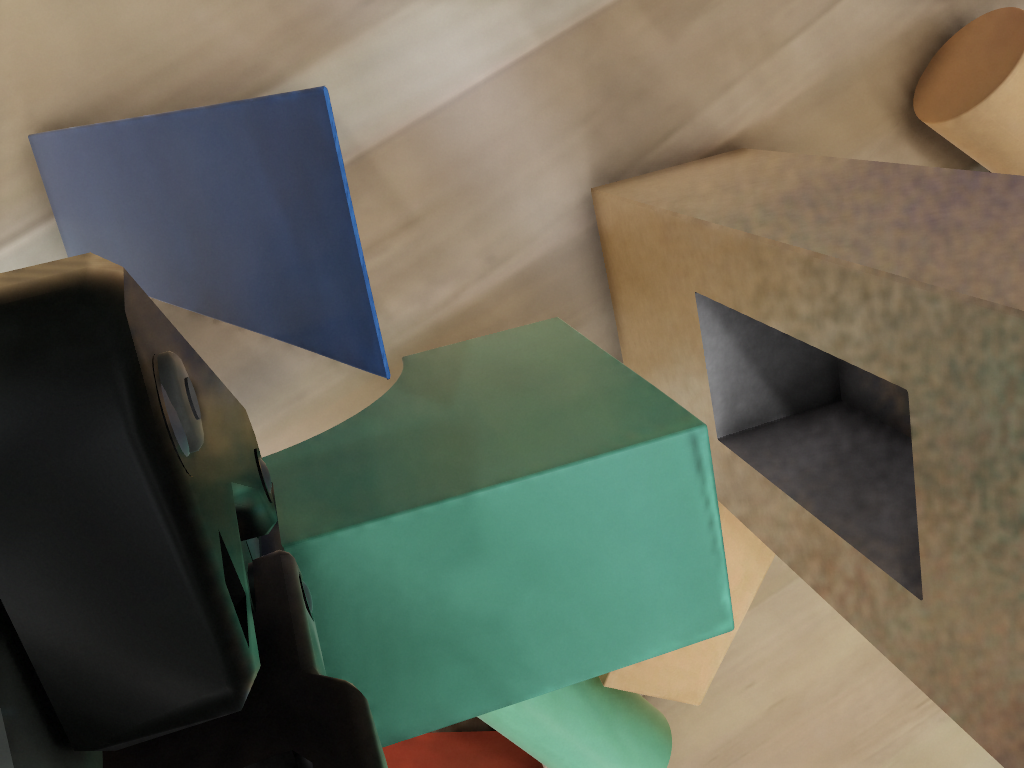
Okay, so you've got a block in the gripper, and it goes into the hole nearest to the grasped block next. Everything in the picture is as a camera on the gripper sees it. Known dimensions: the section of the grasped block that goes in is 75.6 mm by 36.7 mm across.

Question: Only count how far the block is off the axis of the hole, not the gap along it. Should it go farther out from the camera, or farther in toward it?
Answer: Farther out from the camera, 4.5 mm.
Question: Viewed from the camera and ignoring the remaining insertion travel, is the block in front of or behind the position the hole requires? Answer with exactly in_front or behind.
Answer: in_front
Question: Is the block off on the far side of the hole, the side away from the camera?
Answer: No
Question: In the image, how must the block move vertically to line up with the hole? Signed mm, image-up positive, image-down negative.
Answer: -4.5 mm
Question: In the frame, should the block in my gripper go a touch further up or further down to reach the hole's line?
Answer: down
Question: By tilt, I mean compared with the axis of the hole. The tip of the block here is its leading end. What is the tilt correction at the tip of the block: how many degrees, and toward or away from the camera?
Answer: 2° toward the camera
